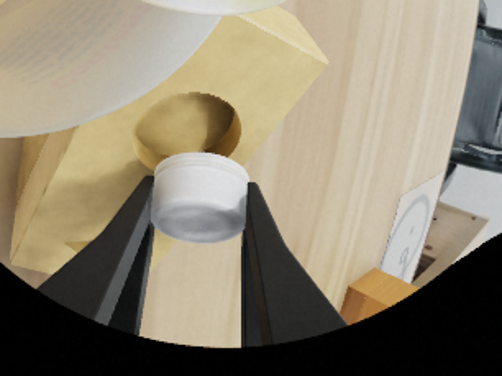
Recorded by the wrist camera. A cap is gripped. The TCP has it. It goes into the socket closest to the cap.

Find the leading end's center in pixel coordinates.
[201, 180]
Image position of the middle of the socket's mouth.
[187, 137]
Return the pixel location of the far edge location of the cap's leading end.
[208, 203]
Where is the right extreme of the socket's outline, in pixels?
[241, 125]
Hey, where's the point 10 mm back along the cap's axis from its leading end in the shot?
[199, 207]
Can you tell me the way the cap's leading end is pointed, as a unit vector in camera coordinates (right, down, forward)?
[0.06, -0.75, 0.66]
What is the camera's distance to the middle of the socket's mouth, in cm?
13.9 cm
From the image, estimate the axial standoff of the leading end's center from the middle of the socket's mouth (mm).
7 mm
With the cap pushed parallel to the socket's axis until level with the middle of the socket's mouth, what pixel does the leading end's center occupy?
[197, 164]
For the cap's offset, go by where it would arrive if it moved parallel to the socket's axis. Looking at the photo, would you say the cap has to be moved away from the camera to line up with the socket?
No
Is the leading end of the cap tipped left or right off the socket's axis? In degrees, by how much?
right, 15°
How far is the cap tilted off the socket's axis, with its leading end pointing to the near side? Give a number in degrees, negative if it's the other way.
8
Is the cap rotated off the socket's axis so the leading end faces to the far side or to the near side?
near side
